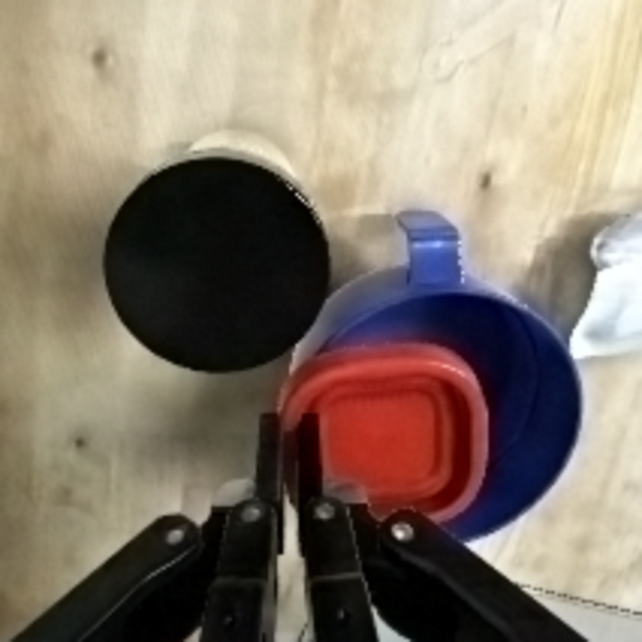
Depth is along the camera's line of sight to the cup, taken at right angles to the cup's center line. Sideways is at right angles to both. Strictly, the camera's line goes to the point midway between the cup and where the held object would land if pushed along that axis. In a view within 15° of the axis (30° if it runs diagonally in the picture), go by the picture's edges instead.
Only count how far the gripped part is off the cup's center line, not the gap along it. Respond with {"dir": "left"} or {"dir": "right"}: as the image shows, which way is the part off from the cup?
{"dir": "left"}
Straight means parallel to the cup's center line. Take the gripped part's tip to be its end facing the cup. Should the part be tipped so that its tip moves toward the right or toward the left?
Its tip should move toward the left.
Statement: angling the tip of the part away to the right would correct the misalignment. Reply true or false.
false
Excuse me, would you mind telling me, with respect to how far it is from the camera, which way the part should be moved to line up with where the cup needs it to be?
Farther from the camera
